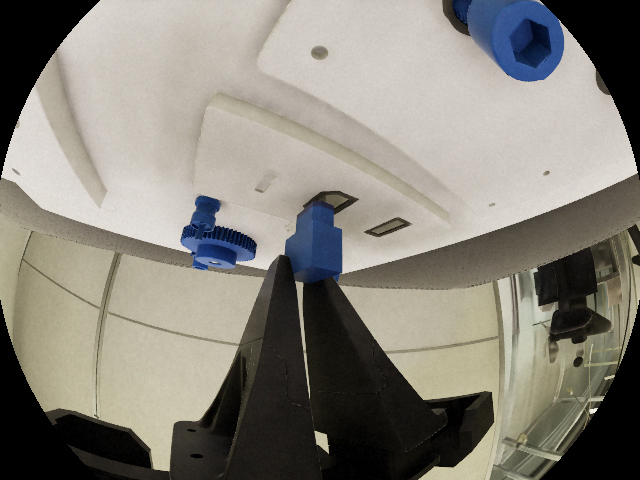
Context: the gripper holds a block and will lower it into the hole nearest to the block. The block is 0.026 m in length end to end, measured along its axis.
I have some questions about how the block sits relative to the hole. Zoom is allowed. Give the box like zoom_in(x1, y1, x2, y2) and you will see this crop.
zoom_in(240, 170, 370, 300)
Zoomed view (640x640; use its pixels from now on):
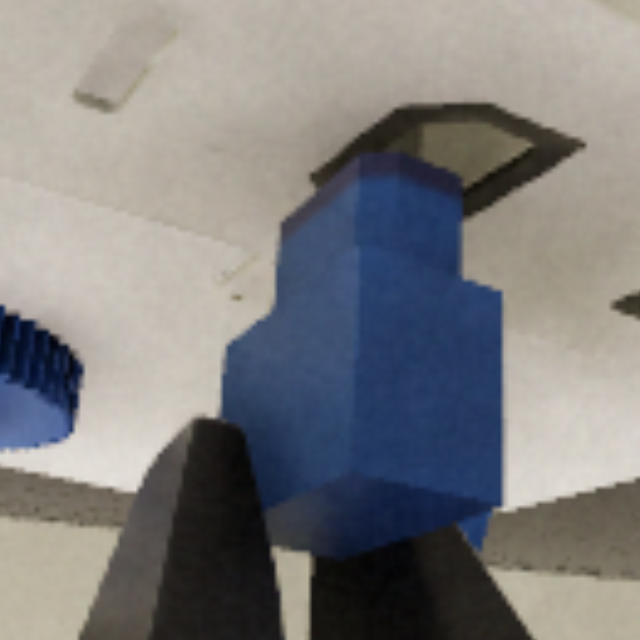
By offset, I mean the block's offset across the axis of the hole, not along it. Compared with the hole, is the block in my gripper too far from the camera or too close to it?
It's too close to the camera.
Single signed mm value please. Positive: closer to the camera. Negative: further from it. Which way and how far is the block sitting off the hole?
3
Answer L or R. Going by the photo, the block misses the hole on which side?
L
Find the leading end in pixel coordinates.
(360, 205)
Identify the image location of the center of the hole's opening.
(429, 172)
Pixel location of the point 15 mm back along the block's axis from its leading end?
(352, 379)
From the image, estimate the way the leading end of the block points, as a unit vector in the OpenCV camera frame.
[0.03, -0.91, 0.40]
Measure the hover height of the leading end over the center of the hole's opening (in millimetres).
5
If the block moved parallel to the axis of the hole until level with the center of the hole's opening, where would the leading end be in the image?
(364, 152)
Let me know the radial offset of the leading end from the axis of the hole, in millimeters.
6
